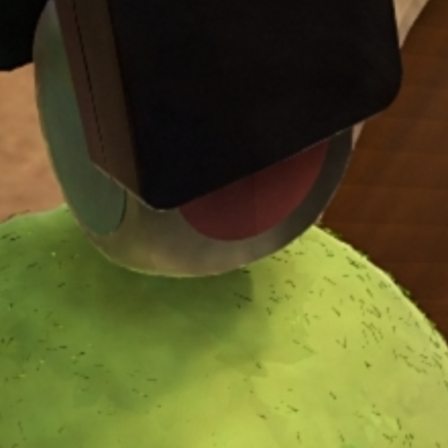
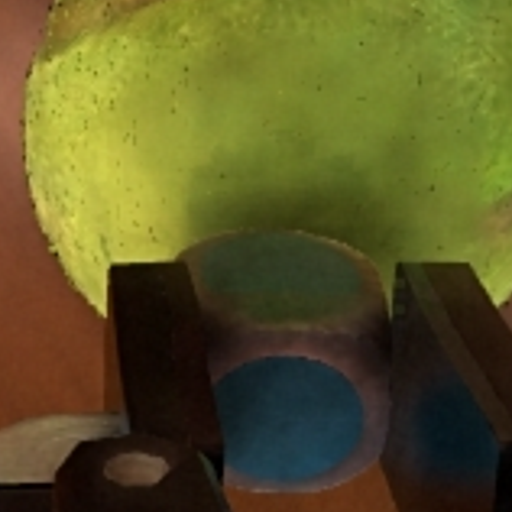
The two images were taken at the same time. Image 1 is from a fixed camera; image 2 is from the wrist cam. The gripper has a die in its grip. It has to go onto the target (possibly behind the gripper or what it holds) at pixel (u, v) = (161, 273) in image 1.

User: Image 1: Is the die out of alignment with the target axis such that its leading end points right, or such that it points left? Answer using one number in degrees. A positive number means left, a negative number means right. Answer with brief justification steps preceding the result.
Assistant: Leading end at (193, 209)
10 mm back along its center line: (183, 96)
If it were straight, that would be at (199, 106)
The difference has a component of 17.1 px left
At about 13.13 px/mm, that's 17.1 / 13.13 = 1.3 mm
Its rear end leans asin(1.3 / 10) = 7° that way, so its leading end points right
Answer: -7
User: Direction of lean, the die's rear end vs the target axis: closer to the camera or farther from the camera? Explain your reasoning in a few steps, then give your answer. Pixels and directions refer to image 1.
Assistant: If it were straight, the die would be seen about 51° from end-on
It's seen about 59° from end-on
Its rear end leans 59 - 51 = 8° farther from the camera, so its leading end points closer to the camera
Answer: farther
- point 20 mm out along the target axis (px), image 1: (171, 69)
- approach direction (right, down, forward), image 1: [-0.10, 0.87, 0.49]
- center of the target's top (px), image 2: (279, 255)
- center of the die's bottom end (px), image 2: (263, 304)
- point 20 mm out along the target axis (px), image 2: (266, 360)
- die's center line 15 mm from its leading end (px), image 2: (283, 382)
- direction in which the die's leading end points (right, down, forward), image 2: [0.00, -0.50, 0.87]
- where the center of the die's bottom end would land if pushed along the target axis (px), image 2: (268, 272)
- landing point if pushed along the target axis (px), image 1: (190, 272)
